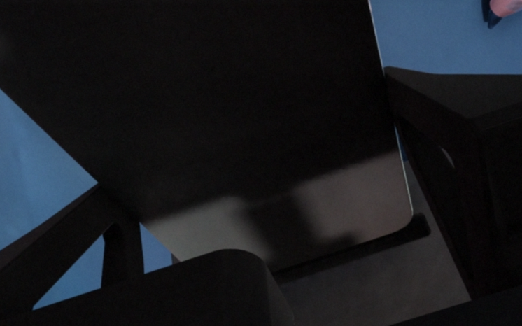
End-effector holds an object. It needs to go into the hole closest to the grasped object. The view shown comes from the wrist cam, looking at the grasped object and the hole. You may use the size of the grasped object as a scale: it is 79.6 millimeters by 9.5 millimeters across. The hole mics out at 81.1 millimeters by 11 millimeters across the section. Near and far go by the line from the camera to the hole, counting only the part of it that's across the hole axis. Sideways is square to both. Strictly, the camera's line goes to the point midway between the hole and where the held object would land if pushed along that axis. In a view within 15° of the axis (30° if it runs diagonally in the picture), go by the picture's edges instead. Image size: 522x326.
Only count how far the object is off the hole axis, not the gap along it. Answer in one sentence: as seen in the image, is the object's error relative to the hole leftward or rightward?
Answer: Its error is leftward.
